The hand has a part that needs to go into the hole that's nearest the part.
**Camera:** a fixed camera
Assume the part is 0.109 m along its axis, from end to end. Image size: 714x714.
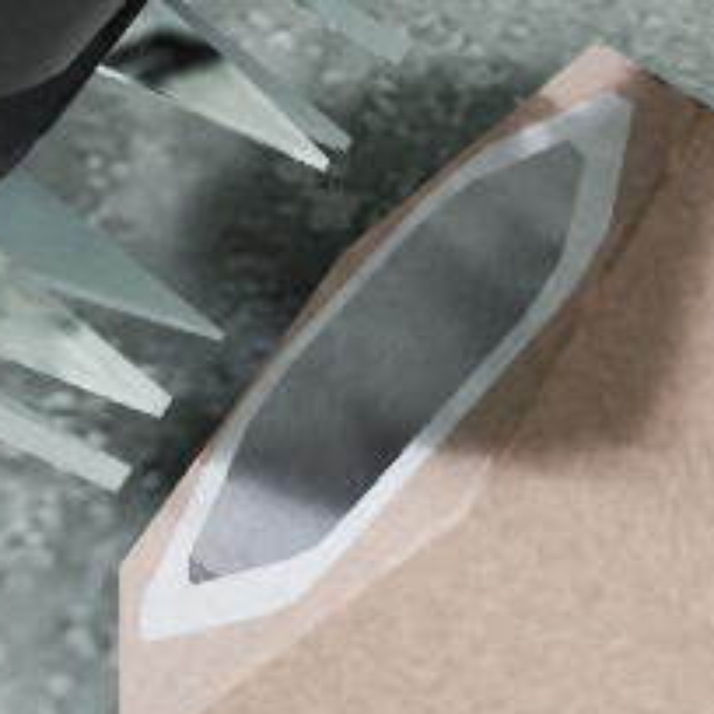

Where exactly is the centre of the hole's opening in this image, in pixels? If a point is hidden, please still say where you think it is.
(388, 353)
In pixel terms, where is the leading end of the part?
(273, 269)
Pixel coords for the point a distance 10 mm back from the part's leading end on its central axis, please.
(146, 199)
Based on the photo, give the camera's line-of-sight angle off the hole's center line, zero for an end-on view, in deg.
74.0°
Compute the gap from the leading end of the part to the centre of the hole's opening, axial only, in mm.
11.9 mm
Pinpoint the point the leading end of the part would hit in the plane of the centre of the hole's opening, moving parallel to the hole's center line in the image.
(399, 365)
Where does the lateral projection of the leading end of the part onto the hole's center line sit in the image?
(264, 259)
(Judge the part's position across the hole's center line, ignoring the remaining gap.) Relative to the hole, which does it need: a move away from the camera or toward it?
away
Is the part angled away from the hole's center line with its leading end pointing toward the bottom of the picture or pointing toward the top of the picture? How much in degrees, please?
Up, 8.9°
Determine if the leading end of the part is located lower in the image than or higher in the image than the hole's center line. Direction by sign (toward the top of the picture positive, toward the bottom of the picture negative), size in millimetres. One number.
-0.2
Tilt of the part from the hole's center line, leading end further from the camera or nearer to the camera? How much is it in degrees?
Nearer, 11.6°
